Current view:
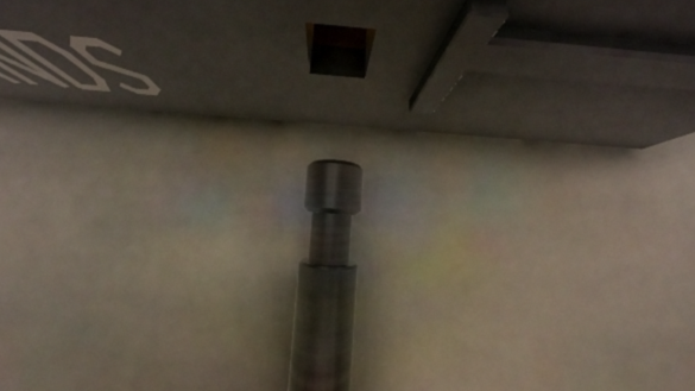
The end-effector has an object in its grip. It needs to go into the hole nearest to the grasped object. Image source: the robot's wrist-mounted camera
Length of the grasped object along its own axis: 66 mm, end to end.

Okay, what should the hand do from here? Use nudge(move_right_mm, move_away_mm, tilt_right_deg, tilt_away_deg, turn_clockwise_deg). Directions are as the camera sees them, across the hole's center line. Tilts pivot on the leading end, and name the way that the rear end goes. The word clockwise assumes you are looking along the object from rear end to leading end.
nudge(-0.6, -1.5, 0, -7, 0)
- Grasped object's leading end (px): [335, 165]
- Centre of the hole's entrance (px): [338, 53]
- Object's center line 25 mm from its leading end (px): [321, 353]
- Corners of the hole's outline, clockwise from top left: [304, 22], [376, 29], [364, 78], [309, 73]
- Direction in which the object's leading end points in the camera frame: [0.07, -0.99, 0.10]
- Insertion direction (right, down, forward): [0.06, -0.97, 0.23]
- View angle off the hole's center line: 47°
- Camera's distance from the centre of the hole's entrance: 4.2 cm
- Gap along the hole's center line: 17 mm
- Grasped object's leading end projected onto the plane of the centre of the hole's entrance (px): [342, 61]
